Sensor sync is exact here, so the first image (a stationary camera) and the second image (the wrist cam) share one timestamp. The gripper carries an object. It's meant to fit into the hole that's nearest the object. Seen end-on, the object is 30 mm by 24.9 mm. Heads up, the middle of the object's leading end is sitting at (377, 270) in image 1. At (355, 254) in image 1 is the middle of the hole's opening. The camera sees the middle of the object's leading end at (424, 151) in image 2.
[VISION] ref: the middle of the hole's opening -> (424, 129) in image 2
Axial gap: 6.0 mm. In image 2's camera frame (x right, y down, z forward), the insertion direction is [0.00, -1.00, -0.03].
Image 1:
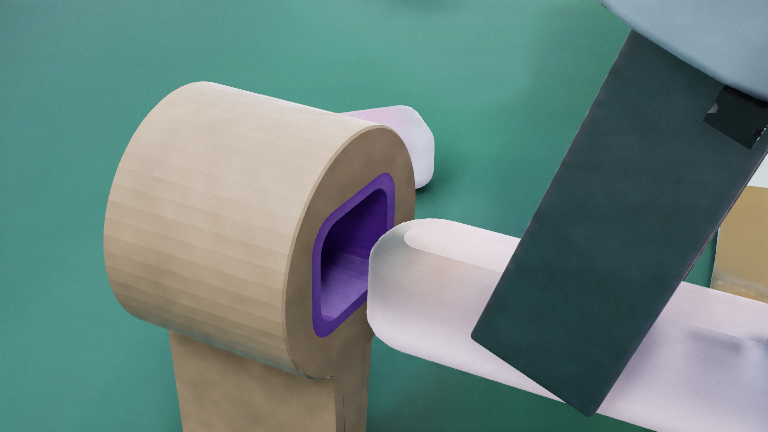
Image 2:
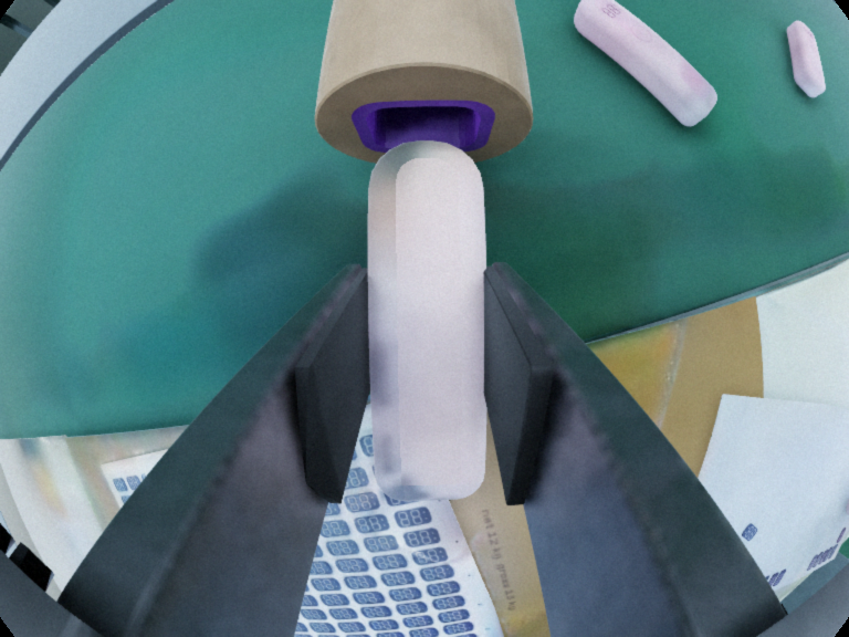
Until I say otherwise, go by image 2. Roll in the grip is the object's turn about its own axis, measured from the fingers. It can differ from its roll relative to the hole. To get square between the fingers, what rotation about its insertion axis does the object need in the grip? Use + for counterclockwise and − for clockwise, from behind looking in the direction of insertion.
4°
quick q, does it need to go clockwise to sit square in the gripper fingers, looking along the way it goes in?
no
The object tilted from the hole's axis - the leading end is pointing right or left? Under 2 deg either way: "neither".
neither
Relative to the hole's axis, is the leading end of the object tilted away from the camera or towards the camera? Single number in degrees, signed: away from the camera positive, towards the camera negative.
0
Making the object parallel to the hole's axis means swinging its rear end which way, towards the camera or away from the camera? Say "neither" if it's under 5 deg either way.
neither
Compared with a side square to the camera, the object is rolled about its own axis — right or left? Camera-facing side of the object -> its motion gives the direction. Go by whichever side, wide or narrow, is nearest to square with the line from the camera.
right
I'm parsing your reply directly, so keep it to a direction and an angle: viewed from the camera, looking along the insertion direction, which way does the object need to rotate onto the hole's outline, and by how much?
counterclockwise 4°
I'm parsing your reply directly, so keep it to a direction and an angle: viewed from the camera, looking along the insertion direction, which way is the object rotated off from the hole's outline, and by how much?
clockwise 4°
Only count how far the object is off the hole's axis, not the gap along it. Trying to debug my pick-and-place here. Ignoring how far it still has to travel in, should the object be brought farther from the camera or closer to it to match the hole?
Closer
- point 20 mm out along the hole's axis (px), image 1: (431, 276)
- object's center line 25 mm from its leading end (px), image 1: (475, 299)
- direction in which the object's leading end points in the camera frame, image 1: [-0.88, -0.24, 0.41]
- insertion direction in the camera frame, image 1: [-0.87, -0.25, 0.42]
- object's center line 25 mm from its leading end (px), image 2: (425, 235)
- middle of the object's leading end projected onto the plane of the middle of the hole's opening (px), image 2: (424, 133)
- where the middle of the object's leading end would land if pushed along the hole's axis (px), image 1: (355, 264)
